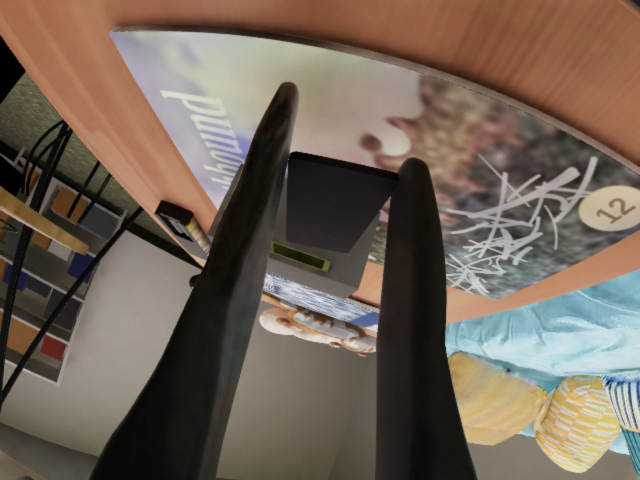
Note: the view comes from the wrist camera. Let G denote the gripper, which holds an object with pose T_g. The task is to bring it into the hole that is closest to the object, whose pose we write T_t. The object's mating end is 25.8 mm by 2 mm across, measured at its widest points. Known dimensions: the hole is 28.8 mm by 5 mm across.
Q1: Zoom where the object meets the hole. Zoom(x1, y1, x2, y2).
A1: zoom(180, 80, 410, 310)
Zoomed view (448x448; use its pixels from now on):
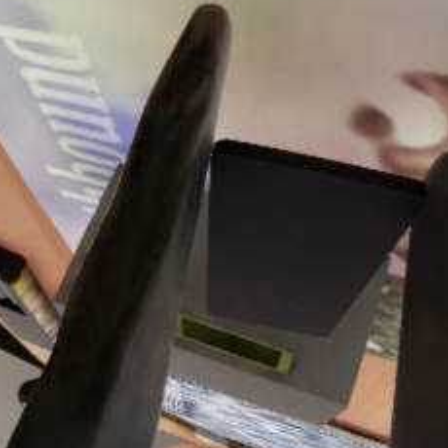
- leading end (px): (268, 322)
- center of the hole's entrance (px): (228, 342)
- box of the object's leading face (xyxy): [207, 306, 328, 338]
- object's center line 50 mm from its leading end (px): (302, 225)
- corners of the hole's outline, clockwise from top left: (181, 316), (282, 352), (276, 369), (175, 333)
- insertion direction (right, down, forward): [-0.11, 0.30, 0.95]
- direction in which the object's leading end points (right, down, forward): [-0.10, 0.28, 0.95]
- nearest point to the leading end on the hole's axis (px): (238, 294)
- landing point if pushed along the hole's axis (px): (252, 364)
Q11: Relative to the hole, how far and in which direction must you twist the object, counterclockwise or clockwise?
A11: Twist it 9° clockwise.
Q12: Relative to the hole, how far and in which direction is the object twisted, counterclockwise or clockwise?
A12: It's twisted 9° counterclockwise.
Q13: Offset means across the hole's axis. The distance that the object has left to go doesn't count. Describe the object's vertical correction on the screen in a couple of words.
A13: Move it up
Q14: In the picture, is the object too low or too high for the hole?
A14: It's too low in the picture.
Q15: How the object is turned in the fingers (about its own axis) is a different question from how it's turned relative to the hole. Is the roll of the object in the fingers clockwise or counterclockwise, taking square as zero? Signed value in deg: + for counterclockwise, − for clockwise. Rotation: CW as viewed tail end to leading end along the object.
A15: 0
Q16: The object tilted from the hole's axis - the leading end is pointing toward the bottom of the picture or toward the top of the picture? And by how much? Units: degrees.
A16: up, 1 degree
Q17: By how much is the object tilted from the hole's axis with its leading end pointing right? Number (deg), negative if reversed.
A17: 1
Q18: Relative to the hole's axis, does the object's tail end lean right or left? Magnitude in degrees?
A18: left, 1 degree
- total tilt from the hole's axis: 2 degrees
